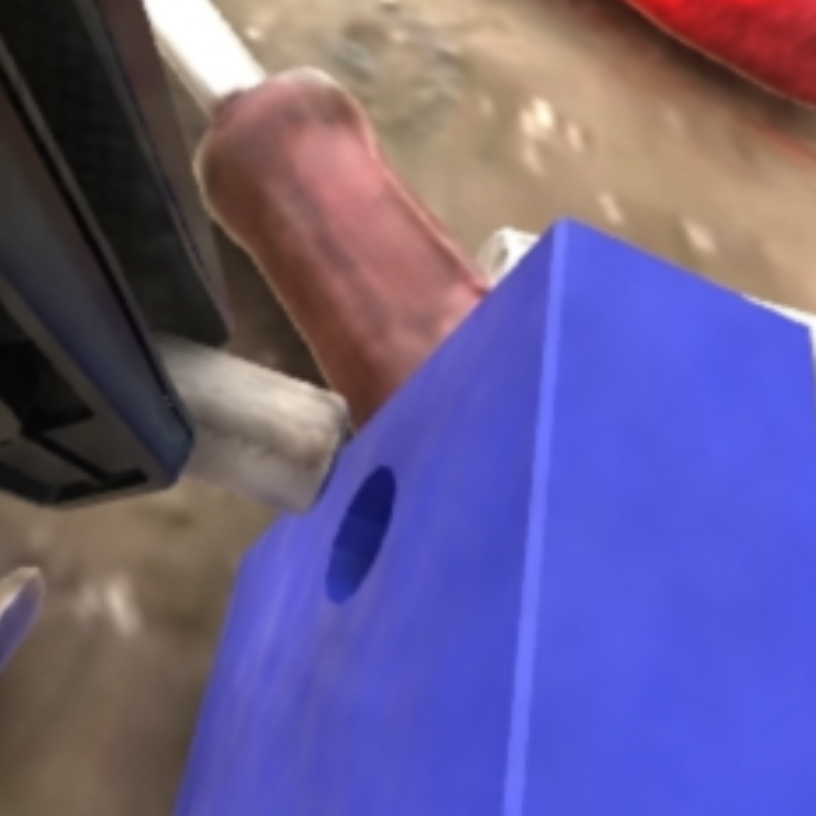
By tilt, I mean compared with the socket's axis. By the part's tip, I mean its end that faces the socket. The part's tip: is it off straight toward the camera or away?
Toward, by 3°.
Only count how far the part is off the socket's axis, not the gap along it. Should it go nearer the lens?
No
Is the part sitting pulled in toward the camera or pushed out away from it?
Pulled in toward the camera, 2 mm.
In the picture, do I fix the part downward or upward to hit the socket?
Fix it downward in the picture.
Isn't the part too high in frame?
Yes
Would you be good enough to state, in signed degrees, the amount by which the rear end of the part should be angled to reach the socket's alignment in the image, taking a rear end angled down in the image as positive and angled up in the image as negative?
-2°
